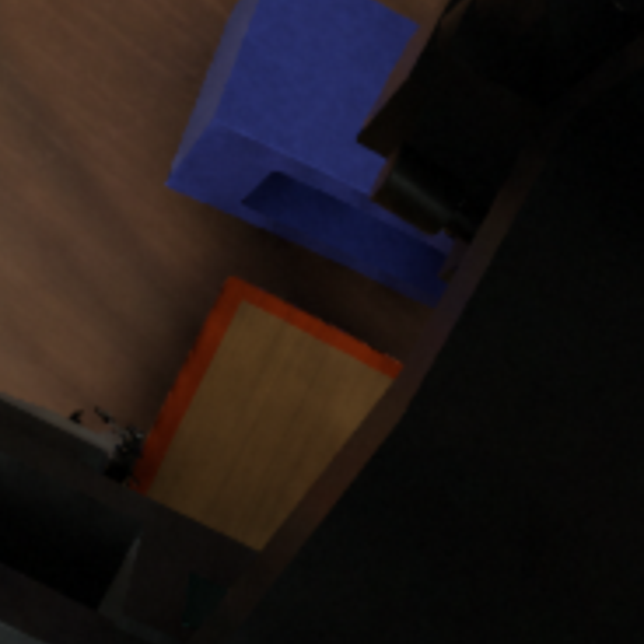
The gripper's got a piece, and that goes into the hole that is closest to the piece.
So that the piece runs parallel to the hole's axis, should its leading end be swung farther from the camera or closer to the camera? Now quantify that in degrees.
1° farther

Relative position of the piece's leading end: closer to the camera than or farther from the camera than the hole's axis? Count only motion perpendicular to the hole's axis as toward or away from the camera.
farther

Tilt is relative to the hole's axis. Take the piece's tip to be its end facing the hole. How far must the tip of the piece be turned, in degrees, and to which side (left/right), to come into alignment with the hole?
9 degrees, left

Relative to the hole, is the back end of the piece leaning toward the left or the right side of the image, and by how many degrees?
Toward the left side, 9 degrees

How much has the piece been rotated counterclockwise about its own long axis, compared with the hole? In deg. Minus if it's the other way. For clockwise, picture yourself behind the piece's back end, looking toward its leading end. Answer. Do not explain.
+10

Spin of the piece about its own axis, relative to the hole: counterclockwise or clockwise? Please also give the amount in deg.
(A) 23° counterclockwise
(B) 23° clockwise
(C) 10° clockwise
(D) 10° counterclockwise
D

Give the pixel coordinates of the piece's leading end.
x=368, y=359

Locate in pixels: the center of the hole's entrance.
x=403, y=257

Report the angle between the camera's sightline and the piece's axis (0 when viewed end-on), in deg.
70

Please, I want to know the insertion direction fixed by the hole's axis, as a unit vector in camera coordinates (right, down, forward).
[0.28, -0.95, 0.13]

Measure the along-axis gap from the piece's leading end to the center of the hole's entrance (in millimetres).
20.4

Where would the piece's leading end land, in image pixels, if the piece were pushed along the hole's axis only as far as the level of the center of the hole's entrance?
x=391, y=269
